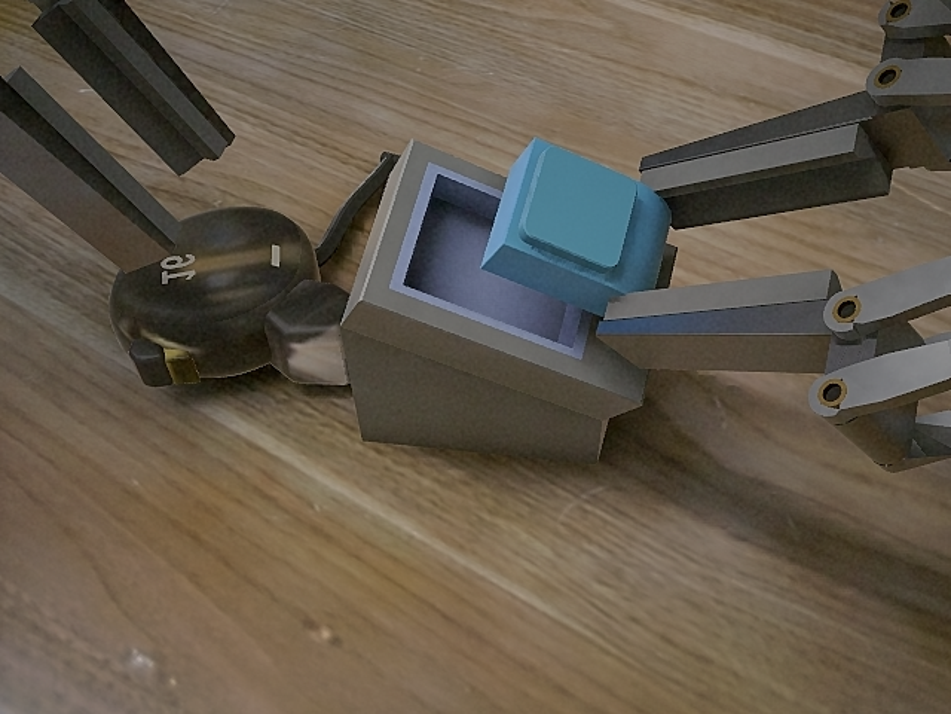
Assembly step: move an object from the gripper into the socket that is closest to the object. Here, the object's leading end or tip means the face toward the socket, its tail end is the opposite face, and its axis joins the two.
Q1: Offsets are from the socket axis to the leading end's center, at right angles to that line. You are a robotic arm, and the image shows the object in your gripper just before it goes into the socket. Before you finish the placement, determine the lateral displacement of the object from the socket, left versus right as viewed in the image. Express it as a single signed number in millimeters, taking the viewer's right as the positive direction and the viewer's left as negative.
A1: +18.3 mm

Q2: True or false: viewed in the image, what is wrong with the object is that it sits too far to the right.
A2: True

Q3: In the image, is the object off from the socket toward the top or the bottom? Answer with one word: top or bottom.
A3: top
